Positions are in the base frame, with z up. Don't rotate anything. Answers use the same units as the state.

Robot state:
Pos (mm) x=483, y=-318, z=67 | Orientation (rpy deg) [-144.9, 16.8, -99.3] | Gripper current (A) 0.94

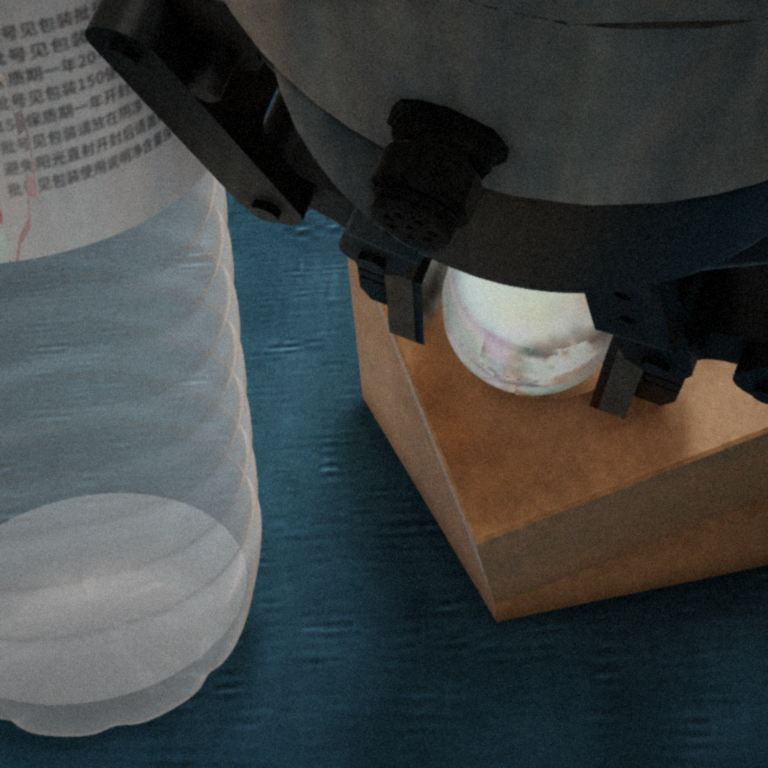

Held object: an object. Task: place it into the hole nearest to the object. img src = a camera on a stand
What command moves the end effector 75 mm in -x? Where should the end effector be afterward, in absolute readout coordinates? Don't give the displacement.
x=408, y=-318, z=67
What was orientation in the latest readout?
[-144.9, 16.8, -99.3]
